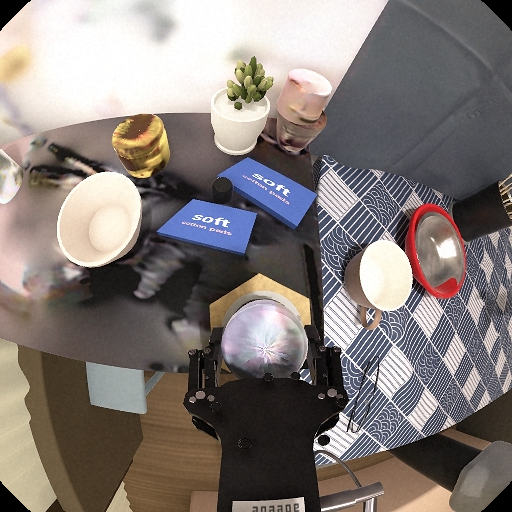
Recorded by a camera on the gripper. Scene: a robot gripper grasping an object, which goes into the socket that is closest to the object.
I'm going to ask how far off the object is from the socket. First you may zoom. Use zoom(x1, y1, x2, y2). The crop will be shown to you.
zoom(200, 270, 320, 390)
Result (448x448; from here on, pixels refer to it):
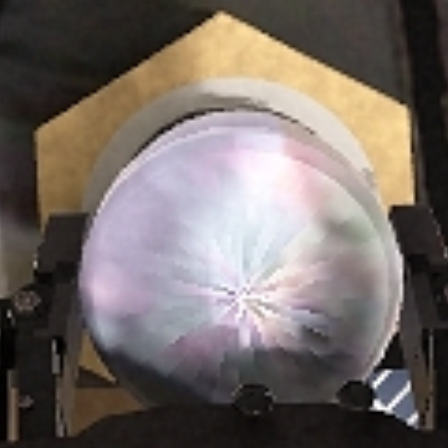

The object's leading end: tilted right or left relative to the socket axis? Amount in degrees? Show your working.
Leading end at (238, 235)
30 mm back along its center line: (240, 268)
If it were straight, that would be at (266, 251)
The difference has a component of 25.9 px left
At about 4.86 px/mm, that's 25.9 / 4.86 = 5.3 mm
Its rear end leans asin(5.3 / 30) = 10° that way, so its leading end points right
=> right, 10°

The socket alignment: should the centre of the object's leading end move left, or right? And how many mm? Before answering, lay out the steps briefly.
Leading end at (238, 235), socket at (236, 231)
Gap along the axis ≈ 6.7 mm
Pushed straight in, it lands at (233, 232)
Its miss has a component of 2.7 px left
Scale that way ≈ 4.06 px/mm
Offset = 2.7 / 4.06 = 0.7 mm
=> right, 0.7 mm

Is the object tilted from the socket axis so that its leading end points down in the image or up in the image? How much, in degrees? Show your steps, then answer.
Leading end at (238, 235)
30 mm back along its center line: (240, 268)
If it were straight, that would be at (266, 251)
The difference has a component of 16.6 px down in the image
At about 4.81 px/mm, that's 16.6 / 4.81 = 3.5 mm
Its rear end leans asin(3.5 / 30) = 7° that way, so its leading end points up in the image
=> up, 7°

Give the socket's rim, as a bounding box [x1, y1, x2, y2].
[107, 104, 358, 354]

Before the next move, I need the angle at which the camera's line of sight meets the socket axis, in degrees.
12°

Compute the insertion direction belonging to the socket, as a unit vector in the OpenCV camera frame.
[-0.16, 0.21, 0.96]

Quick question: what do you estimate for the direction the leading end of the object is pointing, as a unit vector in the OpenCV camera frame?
[0.02, 0.10, 0.99]

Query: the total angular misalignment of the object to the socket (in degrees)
12°
